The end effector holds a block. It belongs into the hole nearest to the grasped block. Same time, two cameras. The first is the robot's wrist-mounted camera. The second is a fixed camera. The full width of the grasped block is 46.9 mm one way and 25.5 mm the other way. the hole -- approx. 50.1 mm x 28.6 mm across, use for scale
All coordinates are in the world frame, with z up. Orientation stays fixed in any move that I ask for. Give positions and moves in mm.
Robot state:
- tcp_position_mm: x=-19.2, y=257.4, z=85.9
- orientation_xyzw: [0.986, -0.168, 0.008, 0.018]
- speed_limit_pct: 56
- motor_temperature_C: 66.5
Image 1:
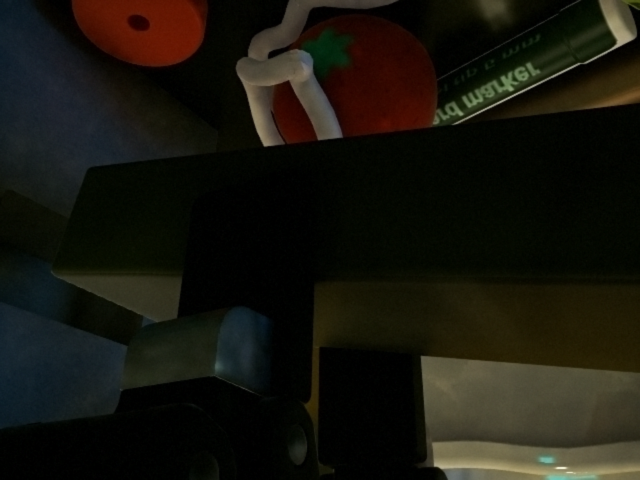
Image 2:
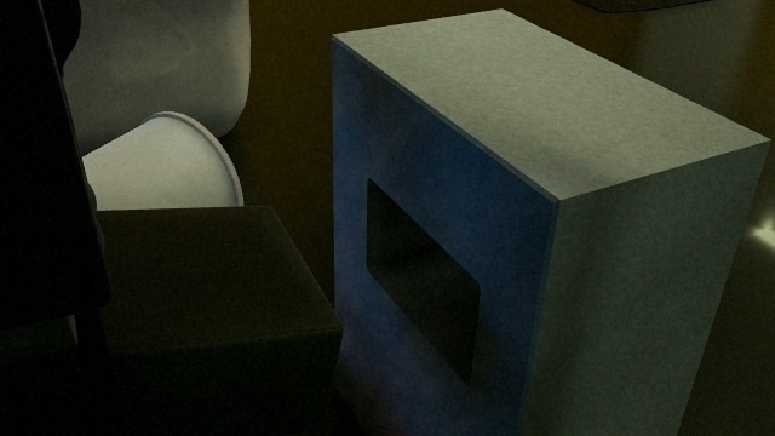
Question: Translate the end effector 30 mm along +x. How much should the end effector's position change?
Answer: x=30.0, y=0.0, z=0.0
